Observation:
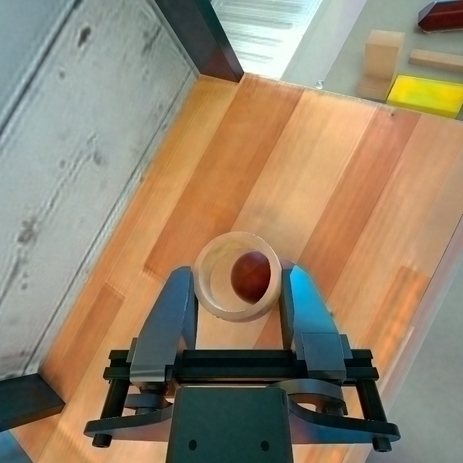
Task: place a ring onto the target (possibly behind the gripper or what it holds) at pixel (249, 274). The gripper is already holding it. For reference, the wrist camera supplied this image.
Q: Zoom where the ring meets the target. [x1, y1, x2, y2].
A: [170, 220, 310, 360]
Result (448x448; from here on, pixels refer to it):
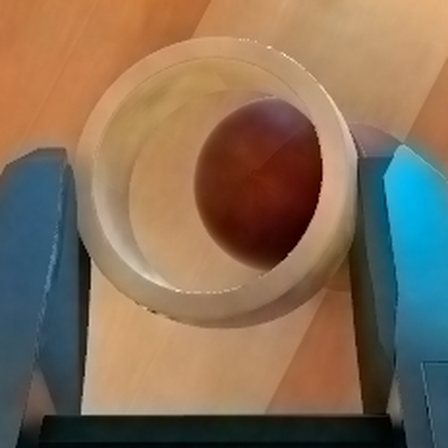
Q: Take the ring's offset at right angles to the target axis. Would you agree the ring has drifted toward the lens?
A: No
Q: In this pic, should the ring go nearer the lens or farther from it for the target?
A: Nearer
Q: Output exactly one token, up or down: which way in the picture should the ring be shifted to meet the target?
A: up
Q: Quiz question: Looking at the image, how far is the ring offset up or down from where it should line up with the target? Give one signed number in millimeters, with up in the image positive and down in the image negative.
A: -3.6 mm
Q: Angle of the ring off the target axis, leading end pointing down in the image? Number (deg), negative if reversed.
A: 8
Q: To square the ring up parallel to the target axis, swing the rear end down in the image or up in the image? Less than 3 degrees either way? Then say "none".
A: down
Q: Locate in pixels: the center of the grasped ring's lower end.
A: (230, 192)
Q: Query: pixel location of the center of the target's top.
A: (254, 175)
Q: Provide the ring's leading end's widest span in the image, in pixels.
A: 264 px
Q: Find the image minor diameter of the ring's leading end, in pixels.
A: 251 px
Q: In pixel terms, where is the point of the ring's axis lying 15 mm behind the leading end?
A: (204, 171)
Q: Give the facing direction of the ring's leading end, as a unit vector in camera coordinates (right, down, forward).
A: [0.28, 0.35, 0.90]
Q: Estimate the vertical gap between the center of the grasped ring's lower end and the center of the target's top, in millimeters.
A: 3.8 mm
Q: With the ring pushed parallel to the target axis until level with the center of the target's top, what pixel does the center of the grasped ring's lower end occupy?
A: (238, 194)
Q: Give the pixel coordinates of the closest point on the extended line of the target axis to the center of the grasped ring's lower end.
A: (247, 172)
